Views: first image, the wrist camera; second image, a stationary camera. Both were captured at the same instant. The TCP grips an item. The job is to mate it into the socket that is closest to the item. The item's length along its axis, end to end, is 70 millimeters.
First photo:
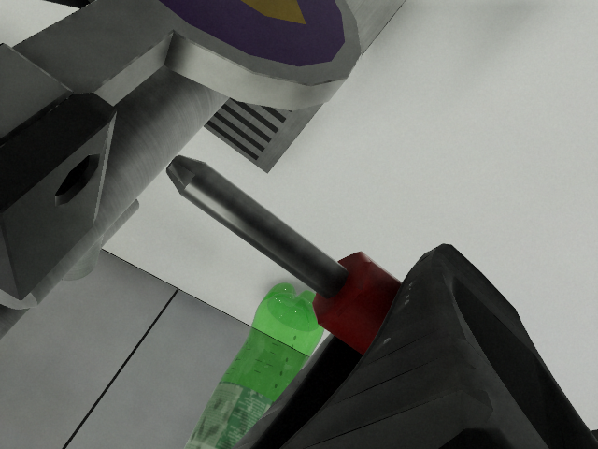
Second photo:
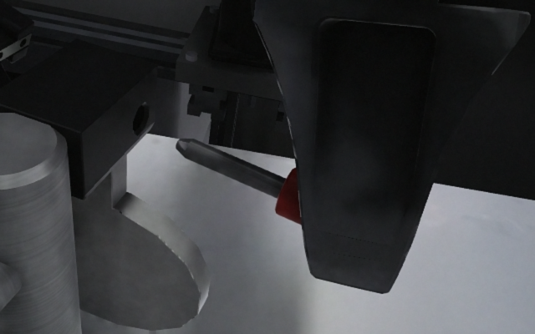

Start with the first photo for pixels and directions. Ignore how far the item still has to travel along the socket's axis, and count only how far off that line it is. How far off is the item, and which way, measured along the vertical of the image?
10.0 mm toward the top
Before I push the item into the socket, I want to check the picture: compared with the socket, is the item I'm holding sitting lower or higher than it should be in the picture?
higher
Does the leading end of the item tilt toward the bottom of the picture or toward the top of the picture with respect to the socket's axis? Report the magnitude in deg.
up, 1°
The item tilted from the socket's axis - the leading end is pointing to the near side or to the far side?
near side
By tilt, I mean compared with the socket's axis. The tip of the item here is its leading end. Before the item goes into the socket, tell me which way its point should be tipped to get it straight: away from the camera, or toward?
Away
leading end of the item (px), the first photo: [171, 162]
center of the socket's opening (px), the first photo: [76, 178]
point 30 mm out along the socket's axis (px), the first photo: [243, 289]
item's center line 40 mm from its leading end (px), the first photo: [361, 301]
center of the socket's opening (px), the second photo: [139, 118]
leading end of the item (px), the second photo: [177, 143]
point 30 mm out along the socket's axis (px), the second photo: [241, 152]
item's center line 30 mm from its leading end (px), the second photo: [271, 184]
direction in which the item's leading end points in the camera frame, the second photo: [-0.90, -0.39, 0.19]
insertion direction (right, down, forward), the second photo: [-0.94, -0.32, 0.15]
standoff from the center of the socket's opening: 9.5 mm
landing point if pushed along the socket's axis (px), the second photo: [148, 133]
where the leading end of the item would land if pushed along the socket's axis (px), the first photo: [117, 124]
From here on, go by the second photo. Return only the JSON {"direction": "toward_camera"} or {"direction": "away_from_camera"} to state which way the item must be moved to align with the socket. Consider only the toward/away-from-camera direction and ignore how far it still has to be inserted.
{"direction": "toward_camera"}
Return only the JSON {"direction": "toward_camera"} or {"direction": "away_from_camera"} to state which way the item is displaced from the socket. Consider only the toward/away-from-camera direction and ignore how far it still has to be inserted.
{"direction": "away_from_camera"}
